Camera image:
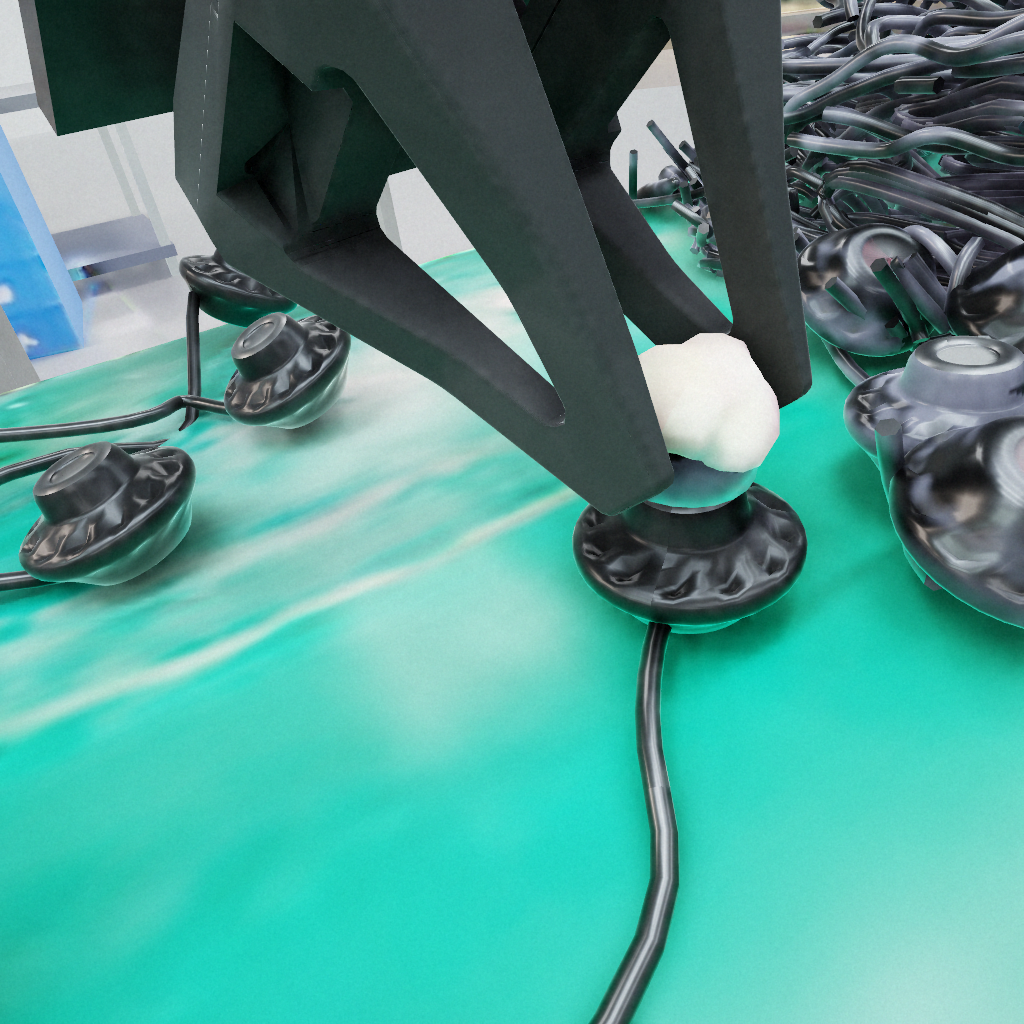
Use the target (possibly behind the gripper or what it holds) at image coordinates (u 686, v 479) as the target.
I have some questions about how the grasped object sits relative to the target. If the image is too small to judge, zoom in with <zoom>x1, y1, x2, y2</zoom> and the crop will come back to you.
<zoom>450, 270, 790, 610</zoom>
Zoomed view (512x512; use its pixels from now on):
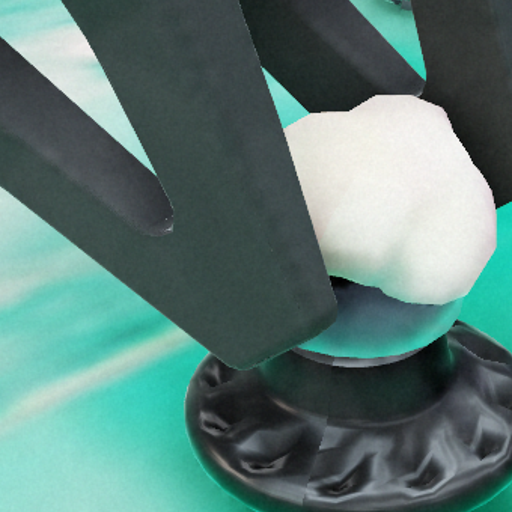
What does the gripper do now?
Swing the grasped object's top 9 degrees left and 6 degrees farther from the camera, pivoting on its lower end. Shift the grasped object 1.5 mm right and 5.2 mm farther from the camera. Then guide it straight on.
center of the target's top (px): (355, 315)
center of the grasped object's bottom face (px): (341, 278)
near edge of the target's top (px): (356, 364)
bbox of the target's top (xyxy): [273, 273, 440, 363]
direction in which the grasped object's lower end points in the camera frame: [-0.01, 0.74, 0.68]
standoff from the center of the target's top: 8.2 mm
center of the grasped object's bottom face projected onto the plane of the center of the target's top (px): (341, 342)
